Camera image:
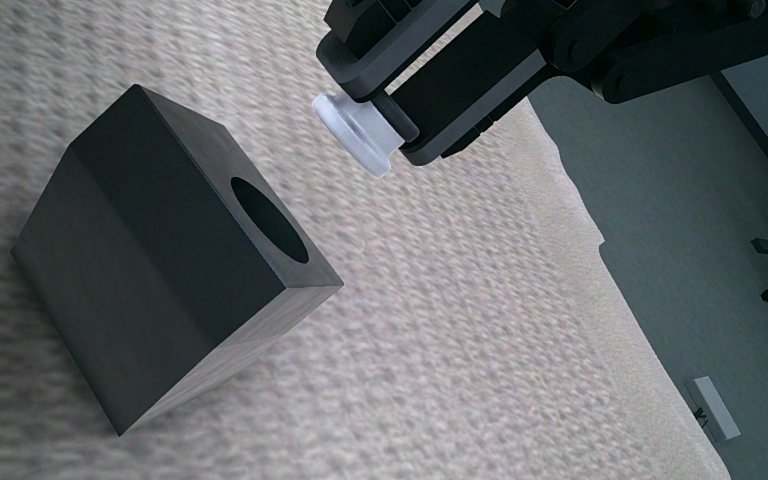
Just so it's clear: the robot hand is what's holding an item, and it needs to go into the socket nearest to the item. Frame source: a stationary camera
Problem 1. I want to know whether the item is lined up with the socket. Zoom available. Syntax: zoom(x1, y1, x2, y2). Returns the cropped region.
zoom(130, 80, 440, 390)
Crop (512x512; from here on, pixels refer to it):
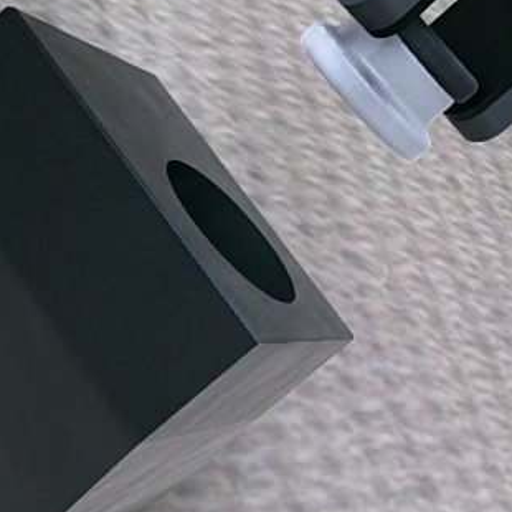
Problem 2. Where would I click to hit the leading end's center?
[354, 102]
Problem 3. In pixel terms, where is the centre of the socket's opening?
[233, 231]
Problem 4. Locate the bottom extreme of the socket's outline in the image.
[294, 300]
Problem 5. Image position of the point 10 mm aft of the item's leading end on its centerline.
[409, 53]
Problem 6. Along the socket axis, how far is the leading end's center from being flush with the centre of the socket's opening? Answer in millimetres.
24.4 mm
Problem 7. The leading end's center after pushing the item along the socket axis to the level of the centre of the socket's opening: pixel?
[223, 216]
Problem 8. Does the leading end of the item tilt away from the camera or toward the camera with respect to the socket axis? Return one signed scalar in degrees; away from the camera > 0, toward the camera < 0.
0
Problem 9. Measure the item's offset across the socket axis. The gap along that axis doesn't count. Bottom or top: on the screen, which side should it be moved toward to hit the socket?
bottom
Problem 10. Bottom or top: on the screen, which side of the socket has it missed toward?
top
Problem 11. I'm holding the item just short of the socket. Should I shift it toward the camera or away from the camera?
I should shift it toward the camera.
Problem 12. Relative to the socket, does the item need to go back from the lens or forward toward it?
Forward toward the lens, 1.5 mm.
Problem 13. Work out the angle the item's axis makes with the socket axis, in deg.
1 degree
